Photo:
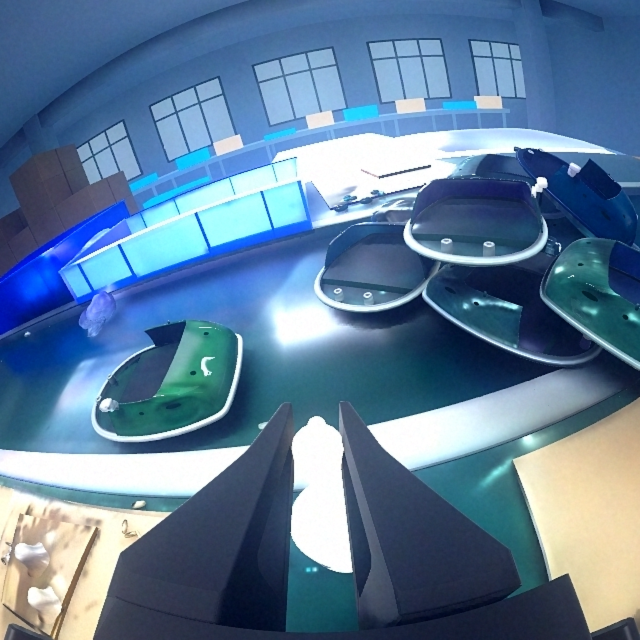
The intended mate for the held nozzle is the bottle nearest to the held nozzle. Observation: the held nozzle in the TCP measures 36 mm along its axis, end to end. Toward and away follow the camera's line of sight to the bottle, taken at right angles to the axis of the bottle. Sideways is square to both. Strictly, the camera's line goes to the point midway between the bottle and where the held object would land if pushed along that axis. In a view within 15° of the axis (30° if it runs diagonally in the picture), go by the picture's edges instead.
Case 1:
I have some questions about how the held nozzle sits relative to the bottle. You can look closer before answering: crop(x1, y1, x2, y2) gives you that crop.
crop(210, 330, 400, 520)
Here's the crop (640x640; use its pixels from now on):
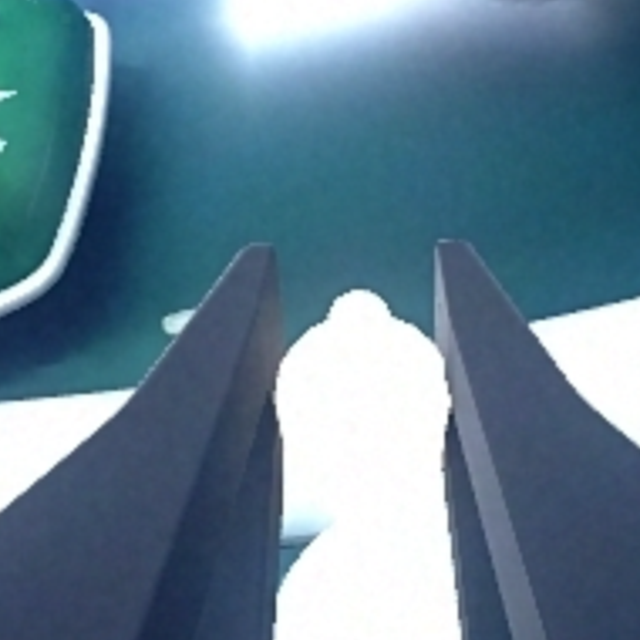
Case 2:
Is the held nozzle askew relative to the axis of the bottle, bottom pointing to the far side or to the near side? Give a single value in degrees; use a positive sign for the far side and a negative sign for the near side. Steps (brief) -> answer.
Bottom at (365, 446)
30 mm back along its center line: (351, 338)
If it were straight, that would be at (286, 293)
The difference has a component of 64.0 px to the near side
At about 9.33 px/mm, that's 64.0 / 9.33 = 6.9 mm
Its rear end leans asin(6.9 / 30) = 13° that way, so its bottom points to the far side
So: +13
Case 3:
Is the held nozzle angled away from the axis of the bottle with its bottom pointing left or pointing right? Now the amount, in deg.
Left, 5 deg
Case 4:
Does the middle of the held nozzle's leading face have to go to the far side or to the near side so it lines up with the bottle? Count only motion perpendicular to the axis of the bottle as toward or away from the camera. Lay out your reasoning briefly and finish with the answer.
Bottom at (365, 446), bottle at (386, 574)
Gap along the axis ≈ 18.3 mm
Pushed straight on, it lands at (399, 511)
Its miss has a component of 49.5 px to the far side
Scale that way ≈ 7.36 px/mm
Offset = 49.5 / 7.36 = 6.7 mm
So: Near side
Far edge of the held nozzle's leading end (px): (330, 383)
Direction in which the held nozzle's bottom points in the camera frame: [0.03, 0.69, 0.72]
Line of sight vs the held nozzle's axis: 18 deg
